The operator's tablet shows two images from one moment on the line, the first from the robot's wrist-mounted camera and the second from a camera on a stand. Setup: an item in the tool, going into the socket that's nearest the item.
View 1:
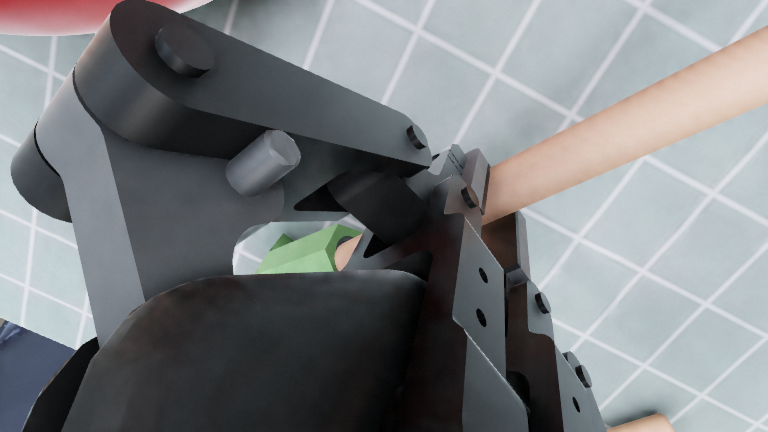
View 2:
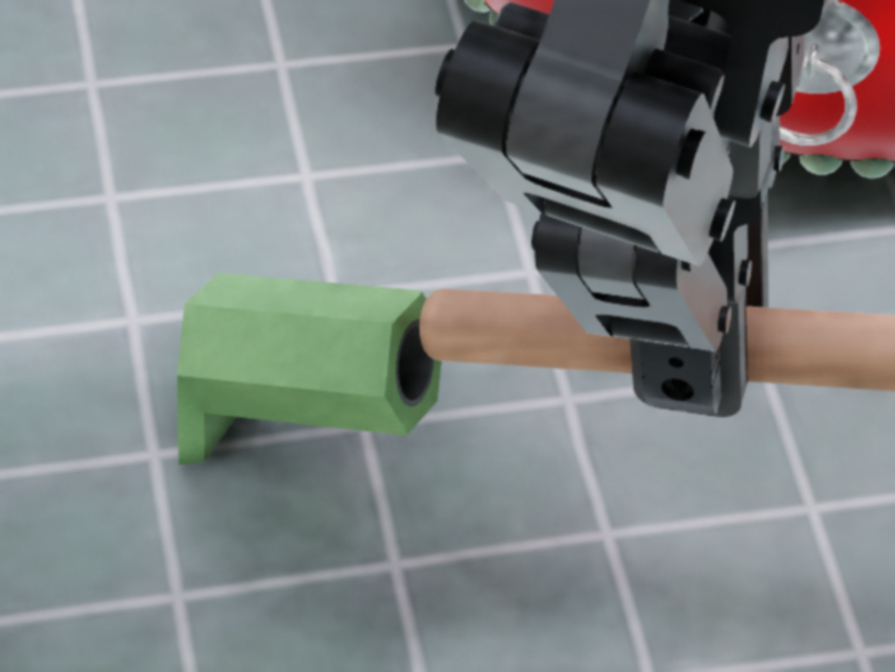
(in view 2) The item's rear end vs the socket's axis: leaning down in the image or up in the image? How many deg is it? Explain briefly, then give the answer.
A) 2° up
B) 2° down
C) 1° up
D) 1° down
Leading end at (427, 323)
50 mm back along its center line: (657, 338)
If it were straight, that would be at (650, 344)
The difference has a component of 6.7 px up in the image
At about 4.93 px/mm, that's 6.7 / 4.93 = 1.4 mm
Its rear end leans asin(1.4 / 50) = 2° that way, so its leading end points down in the image
Answer: A
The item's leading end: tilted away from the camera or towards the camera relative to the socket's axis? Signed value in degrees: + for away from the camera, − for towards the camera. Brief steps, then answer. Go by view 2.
Leading end at (427, 323)
50 mm back along its center line: (657, 338)
If it were straight, that would be at (650, 344)
The difference has a component of 7.8 px away from the camera
At about 1.72 px/mm, that's 7.8 / 1.72 = 4.5 mm
Its rear end leans asin(4.5 / 50) = 5° that way, so its leading end points towards the camera
Answer: -5
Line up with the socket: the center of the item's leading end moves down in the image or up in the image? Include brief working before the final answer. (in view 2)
Leading end at (427, 323), socket at (415, 363)
Gap along the axis ≈ 4.6 mm
Pushed straight in, it lands at (407, 321)
Its miss has a component of 40.3 px up in the image
Scale that way ≈ 4.73 px/mm
Offset = 40.3 / 4.73 = 8.5 mm
Answer: Down
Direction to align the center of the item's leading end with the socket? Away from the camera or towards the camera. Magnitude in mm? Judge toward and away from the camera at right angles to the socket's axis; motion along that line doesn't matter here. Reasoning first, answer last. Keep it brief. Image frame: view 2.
View 2: leading end at (427, 323), socket at (415, 363)
View 1: leading end at (345, 263), socket at (351, 256)
Let g be the gap along the axis, d the offset away from view 2's camera, and s the offset downward in view 2
s ≈ -8.5 mm
In view 2 it looks 1.8 mm out along the axis: 0.9 g + 0.43 d = 1.8
In view 1 it looks 1.7 mm across the axis (down is positive): -0.92 d + 0.4 s = 1.7
Solving: g = 4.6 mm, d = -5.5 mm
Answer: Away, 5.5 mm
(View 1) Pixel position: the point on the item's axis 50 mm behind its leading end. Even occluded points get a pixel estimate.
(448, 215)
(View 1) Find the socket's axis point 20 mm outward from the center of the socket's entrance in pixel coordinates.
(387, 244)
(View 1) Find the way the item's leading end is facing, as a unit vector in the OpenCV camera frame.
[-0.73, 0.38, 0.56]
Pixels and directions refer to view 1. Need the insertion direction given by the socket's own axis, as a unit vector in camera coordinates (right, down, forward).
[-0.76, 0.30, 0.58]
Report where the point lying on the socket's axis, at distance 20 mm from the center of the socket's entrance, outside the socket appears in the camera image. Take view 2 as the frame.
(501, 371)
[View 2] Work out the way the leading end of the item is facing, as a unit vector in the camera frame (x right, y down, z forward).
[-0.94, -0.06, 0.33]
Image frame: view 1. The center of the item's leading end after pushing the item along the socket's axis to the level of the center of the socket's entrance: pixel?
(337, 266)
